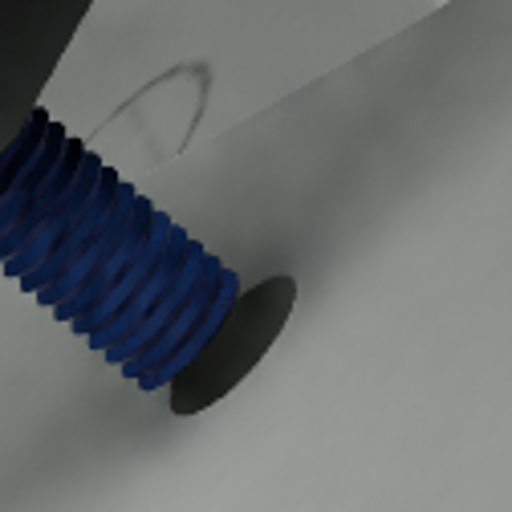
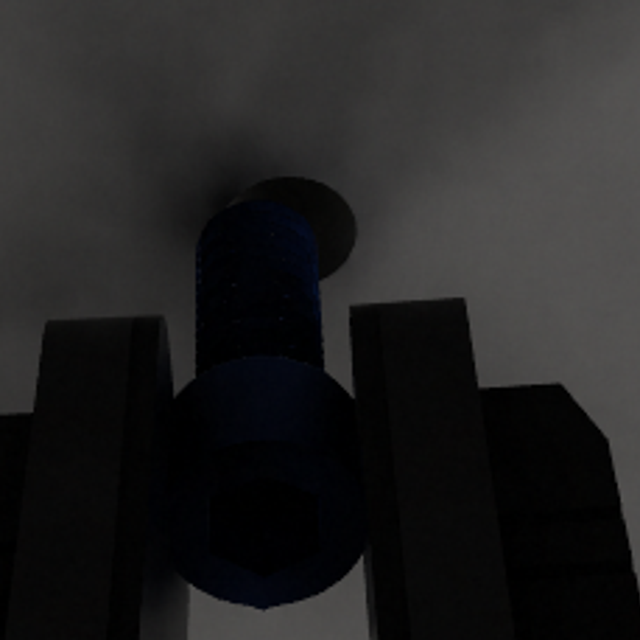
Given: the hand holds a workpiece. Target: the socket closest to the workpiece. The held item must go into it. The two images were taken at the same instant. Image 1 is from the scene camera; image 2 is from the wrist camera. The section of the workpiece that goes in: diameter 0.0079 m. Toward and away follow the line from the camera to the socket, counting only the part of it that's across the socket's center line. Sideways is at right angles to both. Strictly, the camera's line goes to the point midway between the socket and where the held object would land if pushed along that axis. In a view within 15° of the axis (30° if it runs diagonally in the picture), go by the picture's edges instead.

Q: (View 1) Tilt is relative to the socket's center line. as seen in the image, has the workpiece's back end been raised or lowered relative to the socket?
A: it's been raised.
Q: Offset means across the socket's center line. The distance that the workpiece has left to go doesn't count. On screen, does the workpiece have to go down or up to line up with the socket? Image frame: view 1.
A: Up
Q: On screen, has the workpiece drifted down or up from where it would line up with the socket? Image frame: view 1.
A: Down
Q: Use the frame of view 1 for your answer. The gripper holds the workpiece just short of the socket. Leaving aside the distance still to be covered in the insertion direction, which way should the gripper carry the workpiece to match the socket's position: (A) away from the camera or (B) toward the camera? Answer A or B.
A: B
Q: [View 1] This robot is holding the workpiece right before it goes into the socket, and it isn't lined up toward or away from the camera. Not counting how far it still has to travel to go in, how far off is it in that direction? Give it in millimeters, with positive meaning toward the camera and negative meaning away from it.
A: -2.0 mm
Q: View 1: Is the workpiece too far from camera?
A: Yes
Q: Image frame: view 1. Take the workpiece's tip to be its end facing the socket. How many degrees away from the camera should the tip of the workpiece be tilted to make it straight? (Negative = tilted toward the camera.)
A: 2°
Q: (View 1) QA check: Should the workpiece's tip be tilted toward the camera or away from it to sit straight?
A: The tip should be tilted 2° away from the camera.
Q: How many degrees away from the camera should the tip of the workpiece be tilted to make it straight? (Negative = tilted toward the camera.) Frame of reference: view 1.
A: 2°
